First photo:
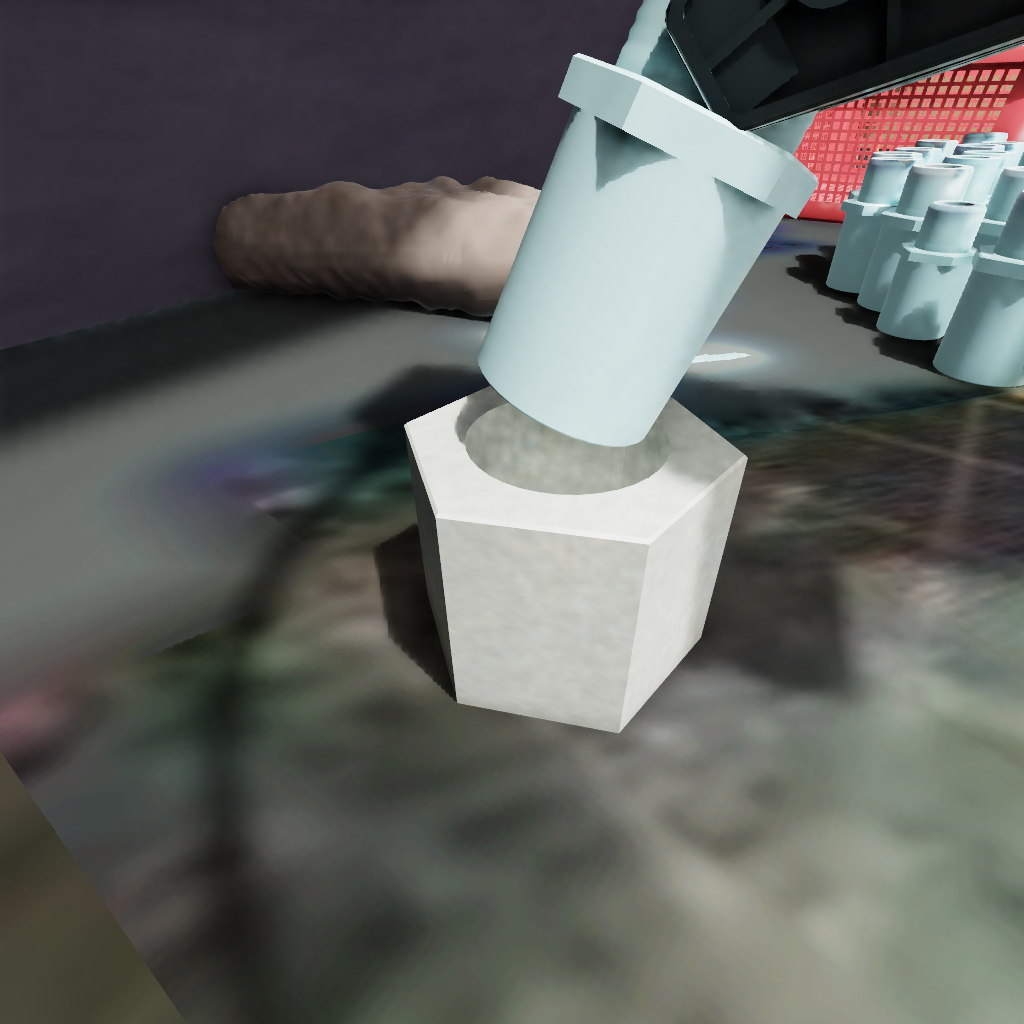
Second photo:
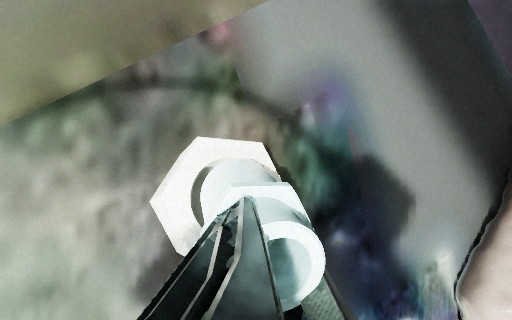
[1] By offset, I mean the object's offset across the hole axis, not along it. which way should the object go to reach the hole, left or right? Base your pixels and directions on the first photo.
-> right
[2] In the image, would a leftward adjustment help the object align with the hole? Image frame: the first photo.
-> No
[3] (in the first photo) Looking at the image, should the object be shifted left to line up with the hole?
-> No
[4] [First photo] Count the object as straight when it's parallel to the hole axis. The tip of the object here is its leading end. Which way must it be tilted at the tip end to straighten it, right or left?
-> right
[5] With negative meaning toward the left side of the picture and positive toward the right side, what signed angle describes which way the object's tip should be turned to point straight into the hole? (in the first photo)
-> +23°
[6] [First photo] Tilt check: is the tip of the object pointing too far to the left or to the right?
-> left
